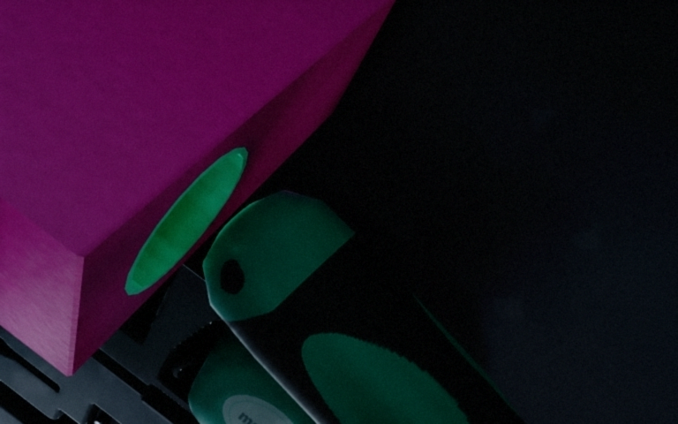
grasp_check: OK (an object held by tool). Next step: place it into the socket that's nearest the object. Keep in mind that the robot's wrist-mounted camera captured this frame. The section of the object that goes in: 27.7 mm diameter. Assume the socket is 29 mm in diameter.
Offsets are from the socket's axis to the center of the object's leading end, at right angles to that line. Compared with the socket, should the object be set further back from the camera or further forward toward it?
Further forward
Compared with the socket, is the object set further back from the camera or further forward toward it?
Further back
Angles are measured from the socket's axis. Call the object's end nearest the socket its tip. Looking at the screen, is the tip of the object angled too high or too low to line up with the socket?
Too high
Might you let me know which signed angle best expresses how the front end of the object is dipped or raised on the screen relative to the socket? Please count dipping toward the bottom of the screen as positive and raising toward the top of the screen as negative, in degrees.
-10°
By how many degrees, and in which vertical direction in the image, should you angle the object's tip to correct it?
10° down
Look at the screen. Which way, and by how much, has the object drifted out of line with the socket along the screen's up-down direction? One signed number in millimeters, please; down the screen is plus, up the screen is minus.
-5.1 mm
